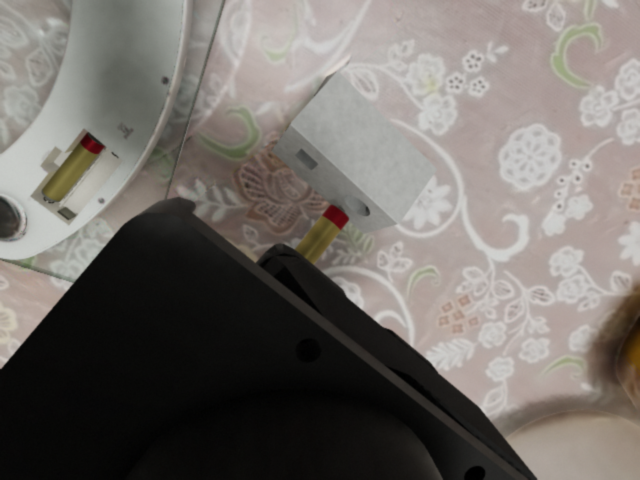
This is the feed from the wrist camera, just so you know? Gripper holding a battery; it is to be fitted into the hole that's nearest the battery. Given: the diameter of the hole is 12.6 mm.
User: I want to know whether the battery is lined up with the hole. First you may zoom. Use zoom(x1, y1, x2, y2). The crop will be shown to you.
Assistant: zoom(300, 160, 400, 260)
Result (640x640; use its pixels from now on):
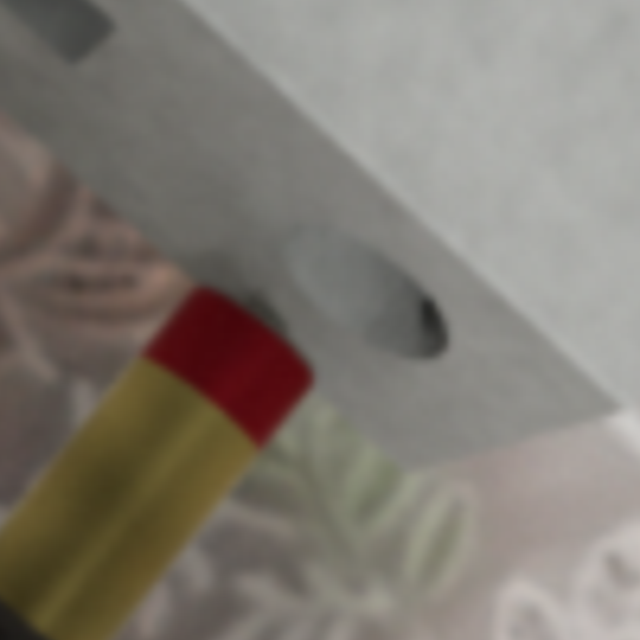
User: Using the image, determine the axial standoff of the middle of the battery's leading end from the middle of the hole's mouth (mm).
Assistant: 3.1 mm
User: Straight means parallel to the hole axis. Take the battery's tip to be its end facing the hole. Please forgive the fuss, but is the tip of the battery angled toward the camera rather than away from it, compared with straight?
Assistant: Yes
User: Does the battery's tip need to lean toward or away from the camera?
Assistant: It needs to lean away from the camera.
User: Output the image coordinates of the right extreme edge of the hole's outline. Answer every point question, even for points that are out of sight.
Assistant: x=442, y=352
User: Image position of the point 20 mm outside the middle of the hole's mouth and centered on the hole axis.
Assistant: x=184, y=530
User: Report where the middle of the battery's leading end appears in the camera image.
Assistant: x=270, y=313
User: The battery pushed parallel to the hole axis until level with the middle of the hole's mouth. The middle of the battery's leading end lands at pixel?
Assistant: x=296, y=279
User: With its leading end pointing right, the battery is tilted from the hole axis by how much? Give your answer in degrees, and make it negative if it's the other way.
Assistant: 1
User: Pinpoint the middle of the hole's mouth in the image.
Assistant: x=363, y=292
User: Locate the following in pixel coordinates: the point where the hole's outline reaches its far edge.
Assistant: x=338, y=324
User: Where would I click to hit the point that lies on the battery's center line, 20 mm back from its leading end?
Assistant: x=80, y=553
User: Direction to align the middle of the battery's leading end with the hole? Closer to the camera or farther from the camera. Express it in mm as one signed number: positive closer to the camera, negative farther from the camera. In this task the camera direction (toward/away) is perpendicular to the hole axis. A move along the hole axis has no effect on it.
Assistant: 4.7
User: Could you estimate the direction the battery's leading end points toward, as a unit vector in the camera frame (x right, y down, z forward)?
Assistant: [0.62, -0.78, 0.11]
